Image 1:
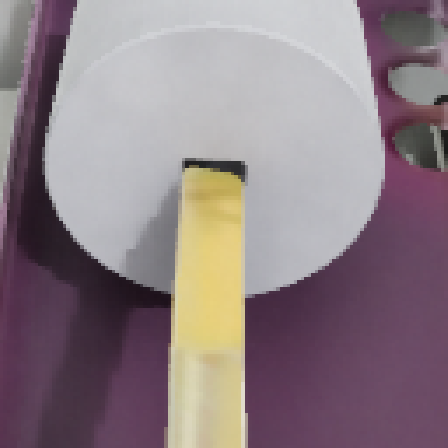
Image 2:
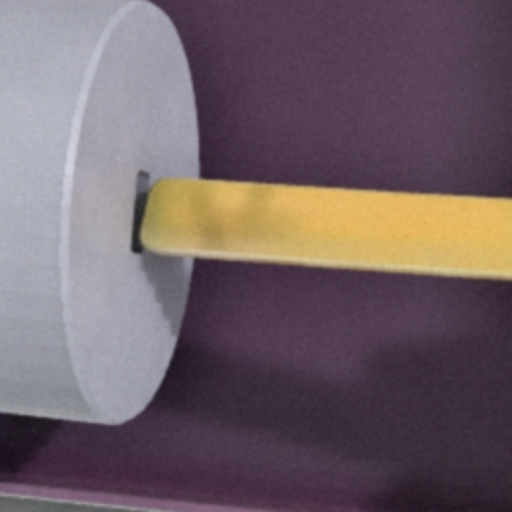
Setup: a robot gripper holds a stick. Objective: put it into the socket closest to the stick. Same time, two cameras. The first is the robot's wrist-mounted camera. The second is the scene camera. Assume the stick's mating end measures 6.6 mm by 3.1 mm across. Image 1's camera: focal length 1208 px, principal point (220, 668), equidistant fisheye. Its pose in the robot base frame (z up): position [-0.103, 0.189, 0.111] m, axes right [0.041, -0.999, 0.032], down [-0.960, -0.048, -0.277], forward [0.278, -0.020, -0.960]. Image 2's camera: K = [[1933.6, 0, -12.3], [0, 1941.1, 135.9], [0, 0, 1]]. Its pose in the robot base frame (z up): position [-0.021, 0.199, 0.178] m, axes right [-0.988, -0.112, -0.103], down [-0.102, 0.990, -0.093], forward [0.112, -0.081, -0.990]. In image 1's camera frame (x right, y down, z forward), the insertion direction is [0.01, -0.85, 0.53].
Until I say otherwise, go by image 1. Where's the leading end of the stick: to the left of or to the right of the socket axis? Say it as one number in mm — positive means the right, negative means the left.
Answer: -0.3
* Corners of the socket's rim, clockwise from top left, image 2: (137, 168), (150, 173), (142, 254), (130, 251)

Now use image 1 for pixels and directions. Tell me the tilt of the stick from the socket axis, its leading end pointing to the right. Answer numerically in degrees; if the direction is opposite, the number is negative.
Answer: -0.2

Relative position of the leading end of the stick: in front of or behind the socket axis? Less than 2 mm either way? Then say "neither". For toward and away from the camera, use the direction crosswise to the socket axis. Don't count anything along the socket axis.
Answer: neither

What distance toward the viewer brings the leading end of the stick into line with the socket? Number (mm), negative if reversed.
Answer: 0.5
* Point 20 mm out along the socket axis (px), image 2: (366, 227)
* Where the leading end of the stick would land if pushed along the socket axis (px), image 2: (141, 215)
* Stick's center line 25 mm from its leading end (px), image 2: (424, 233)
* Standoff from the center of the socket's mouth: 0.4 mm
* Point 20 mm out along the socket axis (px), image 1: (211, 287)
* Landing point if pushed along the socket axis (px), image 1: (211, 176)
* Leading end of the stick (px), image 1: (211, 179)

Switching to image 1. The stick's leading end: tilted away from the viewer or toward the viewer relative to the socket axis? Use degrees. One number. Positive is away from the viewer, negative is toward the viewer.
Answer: 6.6
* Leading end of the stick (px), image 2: (146, 216)
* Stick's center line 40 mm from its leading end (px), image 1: (207, 403)
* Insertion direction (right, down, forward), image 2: [-0.92, -0.05, 0.38]
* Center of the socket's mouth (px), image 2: (140, 212)
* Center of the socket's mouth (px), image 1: (214, 173)

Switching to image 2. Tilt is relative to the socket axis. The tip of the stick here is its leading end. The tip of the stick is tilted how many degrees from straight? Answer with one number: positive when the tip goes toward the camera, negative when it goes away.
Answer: -6.6°

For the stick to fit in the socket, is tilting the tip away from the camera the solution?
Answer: No
